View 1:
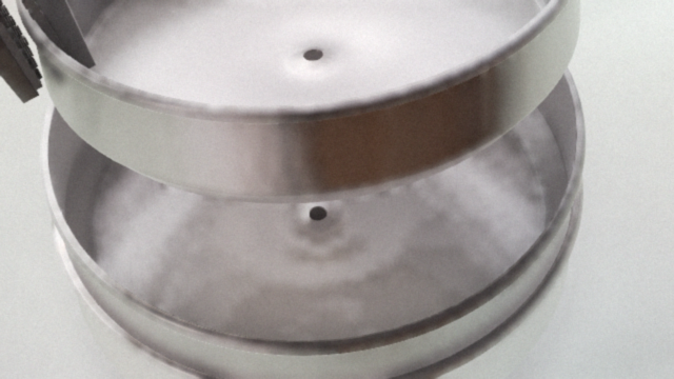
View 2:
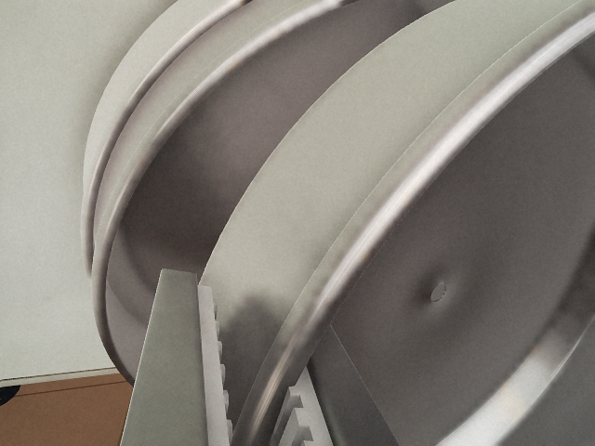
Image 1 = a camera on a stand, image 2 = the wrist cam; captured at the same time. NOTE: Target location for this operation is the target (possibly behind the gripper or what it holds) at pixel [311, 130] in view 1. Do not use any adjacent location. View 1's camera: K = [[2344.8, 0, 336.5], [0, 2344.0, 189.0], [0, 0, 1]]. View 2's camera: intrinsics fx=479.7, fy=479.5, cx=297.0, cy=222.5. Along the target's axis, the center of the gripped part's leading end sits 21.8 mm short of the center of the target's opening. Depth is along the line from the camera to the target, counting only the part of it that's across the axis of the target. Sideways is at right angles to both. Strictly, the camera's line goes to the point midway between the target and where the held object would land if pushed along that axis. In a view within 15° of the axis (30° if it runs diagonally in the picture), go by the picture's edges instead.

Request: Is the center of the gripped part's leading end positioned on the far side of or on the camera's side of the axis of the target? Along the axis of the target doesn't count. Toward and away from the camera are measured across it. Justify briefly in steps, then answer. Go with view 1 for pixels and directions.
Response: View 1: leading end at (313, 60), target at (311, 130)
View 2: leading end at (433, 289), target at (370, 256)
Let g be the gap along the axis, d the offset away from view 1's camera, and s the offset to the right in view 1
s ≈ 2.1 mm
In view 1 it looks 19.8 mm out along the axis: 0.68 g + 0.74 d = 19.8
In view 2 it looks 17.6 mm out along the axis: 0.81 g - 0.17 d + 0.56 s = 17.6
Solving: g = 21.7 mm, d = 6.8 mm
=> Far side

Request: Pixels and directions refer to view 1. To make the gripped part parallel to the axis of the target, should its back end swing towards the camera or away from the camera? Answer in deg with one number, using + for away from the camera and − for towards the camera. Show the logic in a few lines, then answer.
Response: If it were straight, the gripped part would be seen about 44° from end-on
It's seen about 55° from end-on
Its back end leans 55 - 44 = 11° away from the camera, so its leading end points towards the camera
=> -11

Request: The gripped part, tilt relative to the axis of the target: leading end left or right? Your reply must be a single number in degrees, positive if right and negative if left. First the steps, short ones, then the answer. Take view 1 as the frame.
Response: Leading end at (313, 60)
20 mm back along its center line: (306, 1)
If it were straight, that would be at (310, 9)
The difference has a component of 2.6 px left
At about 3.63 px/mm, that's 2.6 / 3.63 = 0.7 mm
Its back end leans asin(0.7 / 20) = 2° that way, so its leading end points right
=> 2

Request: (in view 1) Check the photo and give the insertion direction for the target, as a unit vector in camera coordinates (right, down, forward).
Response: [0.04, 0.66, 0.75]

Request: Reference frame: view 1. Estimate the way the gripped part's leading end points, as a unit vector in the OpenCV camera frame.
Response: [0.09, 0.78, 0.62]

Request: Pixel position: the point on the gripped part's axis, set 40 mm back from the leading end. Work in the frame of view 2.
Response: (572, 389)

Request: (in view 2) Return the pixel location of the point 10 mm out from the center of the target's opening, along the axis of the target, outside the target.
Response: (389, 278)

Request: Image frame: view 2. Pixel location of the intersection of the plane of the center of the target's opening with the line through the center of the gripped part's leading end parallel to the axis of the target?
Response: (388, 241)

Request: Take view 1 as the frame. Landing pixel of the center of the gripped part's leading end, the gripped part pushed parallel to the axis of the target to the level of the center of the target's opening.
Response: (317, 112)

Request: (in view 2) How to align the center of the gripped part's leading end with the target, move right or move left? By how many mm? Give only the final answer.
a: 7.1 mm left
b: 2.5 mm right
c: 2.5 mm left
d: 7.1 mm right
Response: a
